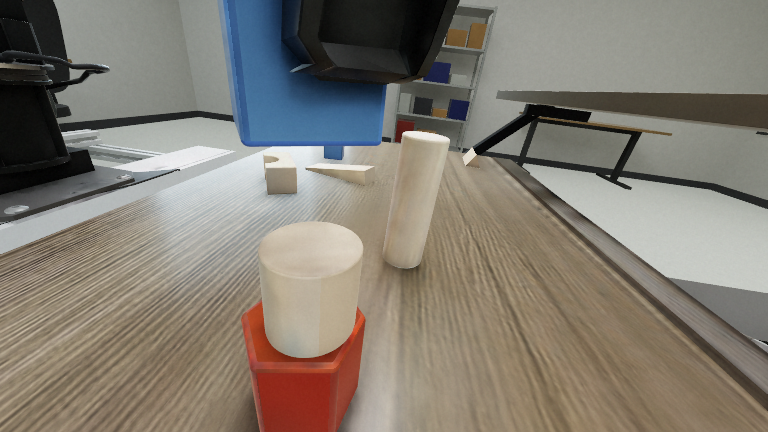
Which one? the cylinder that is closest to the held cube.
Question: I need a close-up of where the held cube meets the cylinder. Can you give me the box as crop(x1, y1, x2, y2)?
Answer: crop(180, 0, 500, 320)
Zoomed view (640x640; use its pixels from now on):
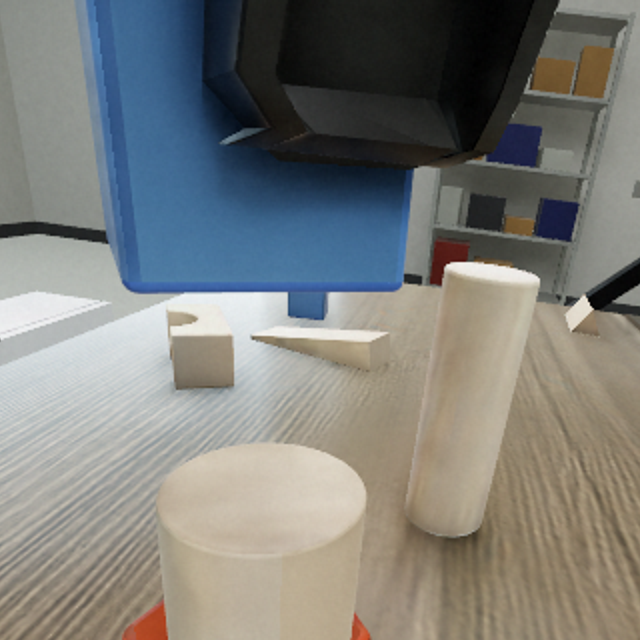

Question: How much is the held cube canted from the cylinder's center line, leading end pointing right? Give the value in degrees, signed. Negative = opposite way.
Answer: 1

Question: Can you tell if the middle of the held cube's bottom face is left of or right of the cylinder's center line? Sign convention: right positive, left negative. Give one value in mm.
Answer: -2.4

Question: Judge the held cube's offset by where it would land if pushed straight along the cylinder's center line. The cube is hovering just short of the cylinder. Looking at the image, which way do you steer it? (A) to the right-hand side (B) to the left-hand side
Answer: A

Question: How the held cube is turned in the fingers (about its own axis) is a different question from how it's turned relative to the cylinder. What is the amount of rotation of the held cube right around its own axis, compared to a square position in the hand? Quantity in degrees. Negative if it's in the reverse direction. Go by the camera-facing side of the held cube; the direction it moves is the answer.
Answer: -1

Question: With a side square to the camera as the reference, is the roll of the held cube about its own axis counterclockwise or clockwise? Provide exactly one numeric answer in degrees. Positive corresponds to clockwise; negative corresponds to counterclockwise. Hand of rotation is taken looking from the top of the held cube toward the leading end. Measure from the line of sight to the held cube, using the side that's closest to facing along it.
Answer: -14

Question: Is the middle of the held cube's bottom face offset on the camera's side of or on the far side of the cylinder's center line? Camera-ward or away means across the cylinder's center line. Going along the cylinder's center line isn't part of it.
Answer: far side

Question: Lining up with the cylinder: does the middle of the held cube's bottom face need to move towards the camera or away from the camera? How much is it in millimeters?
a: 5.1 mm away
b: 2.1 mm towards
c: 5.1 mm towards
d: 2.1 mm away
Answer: b
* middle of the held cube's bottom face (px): (245, 266)
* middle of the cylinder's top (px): (266, 488)
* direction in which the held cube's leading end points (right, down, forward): [-0.10, 0.89, 0.44]
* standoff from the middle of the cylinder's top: 30.3 mm
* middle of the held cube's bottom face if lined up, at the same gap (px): (266, 271)
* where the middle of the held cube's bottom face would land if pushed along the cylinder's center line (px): (248, 481)
